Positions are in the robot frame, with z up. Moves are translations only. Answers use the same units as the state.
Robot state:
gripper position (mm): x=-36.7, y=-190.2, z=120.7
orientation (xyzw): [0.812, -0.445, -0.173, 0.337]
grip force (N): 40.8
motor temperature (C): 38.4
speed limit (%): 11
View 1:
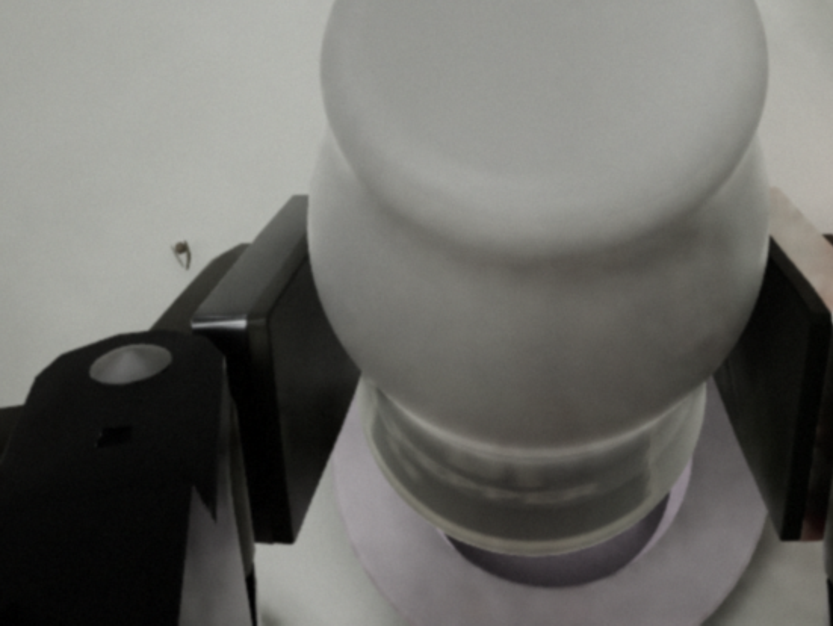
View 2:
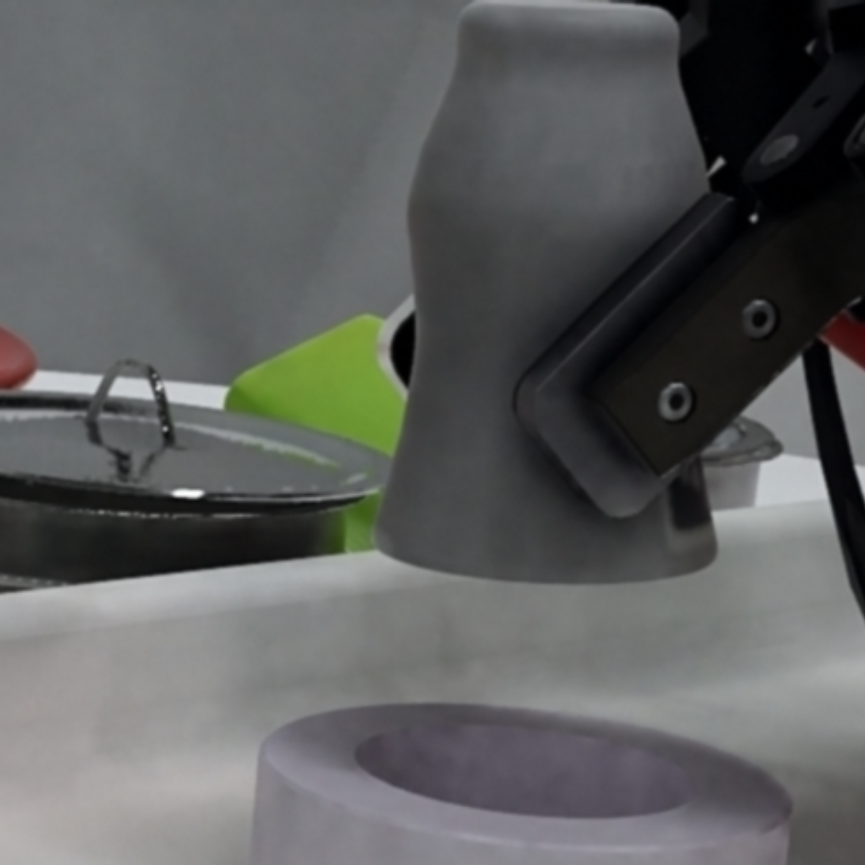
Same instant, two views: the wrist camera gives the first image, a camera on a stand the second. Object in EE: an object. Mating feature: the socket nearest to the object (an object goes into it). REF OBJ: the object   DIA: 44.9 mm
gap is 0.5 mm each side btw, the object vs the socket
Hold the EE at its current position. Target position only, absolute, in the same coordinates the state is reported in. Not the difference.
x=-36.7, y=-190.2, z=120.7
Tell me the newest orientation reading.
[0.812, -0.445, -0.173, 0.337]
